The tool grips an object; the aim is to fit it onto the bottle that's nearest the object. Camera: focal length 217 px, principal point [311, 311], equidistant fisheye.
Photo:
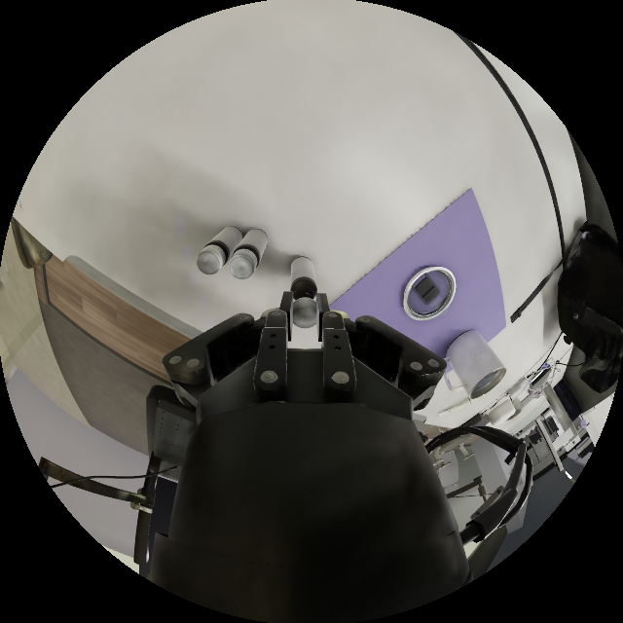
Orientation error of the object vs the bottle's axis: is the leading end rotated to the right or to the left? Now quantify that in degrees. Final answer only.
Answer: Right, 3°
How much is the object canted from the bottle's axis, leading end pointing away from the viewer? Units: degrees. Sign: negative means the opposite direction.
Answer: -2
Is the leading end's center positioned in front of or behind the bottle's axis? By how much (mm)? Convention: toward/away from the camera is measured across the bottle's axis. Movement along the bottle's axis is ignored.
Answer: Behind, 1.9 mm
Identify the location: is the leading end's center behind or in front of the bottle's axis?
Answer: Behind
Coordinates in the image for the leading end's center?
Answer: [305, 308]
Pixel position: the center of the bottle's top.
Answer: [304, 296]
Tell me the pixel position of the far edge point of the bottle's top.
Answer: [304, 304]
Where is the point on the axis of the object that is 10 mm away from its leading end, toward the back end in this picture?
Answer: [305, 315]
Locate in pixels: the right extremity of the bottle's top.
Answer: [313, 296]
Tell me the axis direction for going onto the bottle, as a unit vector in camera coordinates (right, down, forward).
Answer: [-0.07, -0.58, 0.81]
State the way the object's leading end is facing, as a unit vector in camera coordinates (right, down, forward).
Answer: [-0.01, -0.61, 0.79]
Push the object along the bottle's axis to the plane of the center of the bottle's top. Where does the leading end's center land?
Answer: [304, 298]
